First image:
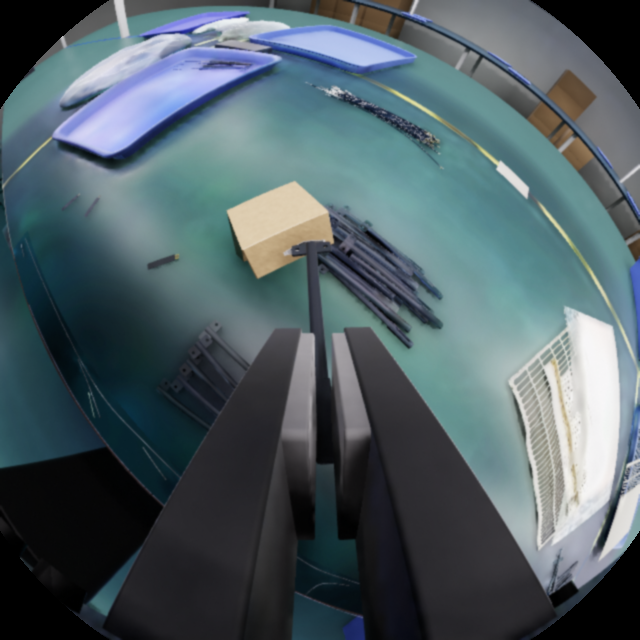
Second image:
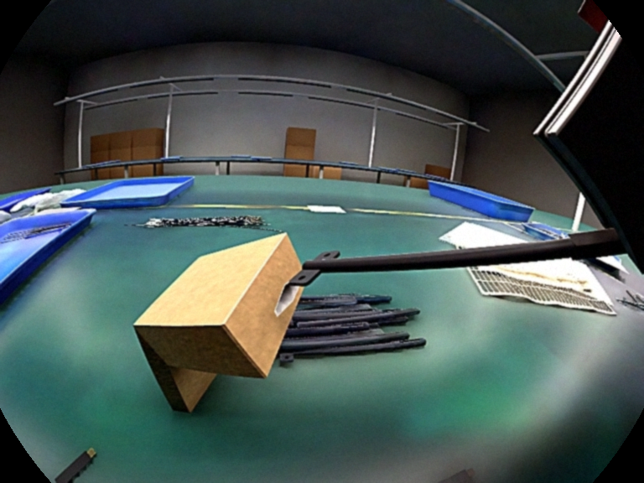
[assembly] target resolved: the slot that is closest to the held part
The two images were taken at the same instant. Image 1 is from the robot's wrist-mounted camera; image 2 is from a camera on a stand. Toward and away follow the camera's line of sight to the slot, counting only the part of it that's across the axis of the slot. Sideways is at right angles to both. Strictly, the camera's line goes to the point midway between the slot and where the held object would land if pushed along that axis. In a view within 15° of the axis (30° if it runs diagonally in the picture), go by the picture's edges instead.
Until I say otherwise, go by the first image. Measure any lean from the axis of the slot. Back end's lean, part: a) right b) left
b
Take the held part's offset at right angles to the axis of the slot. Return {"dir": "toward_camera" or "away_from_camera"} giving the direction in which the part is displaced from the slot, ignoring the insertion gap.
{"dir": "toward_camera"}
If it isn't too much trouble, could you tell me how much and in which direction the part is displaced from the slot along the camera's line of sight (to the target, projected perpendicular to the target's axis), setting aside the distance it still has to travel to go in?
7.1 mm toward the camera
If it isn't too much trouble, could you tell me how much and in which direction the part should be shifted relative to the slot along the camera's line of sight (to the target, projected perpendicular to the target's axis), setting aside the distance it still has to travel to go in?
7.1 mm away from the camera
